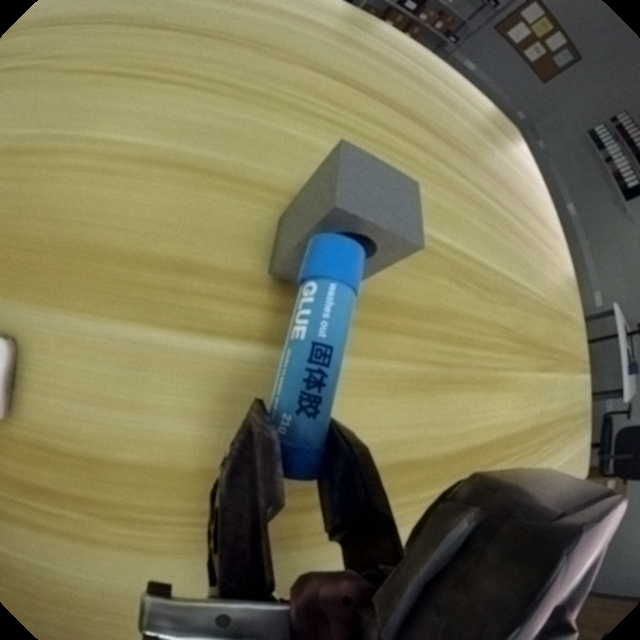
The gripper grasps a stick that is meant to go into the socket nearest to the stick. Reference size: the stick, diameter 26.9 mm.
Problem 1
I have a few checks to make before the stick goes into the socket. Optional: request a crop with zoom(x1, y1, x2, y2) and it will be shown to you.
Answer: zoom(110, 180, 490, 560)
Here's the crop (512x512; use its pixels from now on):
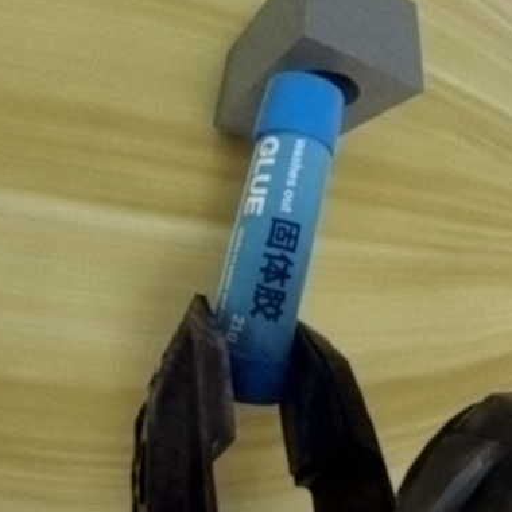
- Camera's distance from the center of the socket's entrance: 15.4 cm
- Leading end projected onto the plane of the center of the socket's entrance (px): (308, 68)
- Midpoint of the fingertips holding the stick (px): (242, 308)
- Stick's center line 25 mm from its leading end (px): (290, 160)
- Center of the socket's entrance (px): (323, 90)
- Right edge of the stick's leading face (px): (344, 101)
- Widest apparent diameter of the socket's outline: 74 px
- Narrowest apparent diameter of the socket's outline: 38 px
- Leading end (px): (305, 94)

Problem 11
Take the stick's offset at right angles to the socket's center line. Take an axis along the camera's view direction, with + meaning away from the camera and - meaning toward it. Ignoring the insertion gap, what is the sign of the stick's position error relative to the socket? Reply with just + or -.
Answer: -
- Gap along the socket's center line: 10.6 mm
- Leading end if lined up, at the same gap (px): (321, 114)
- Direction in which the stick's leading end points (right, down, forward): [0.22, -0.93, 0.29]
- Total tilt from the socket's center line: 7 deg
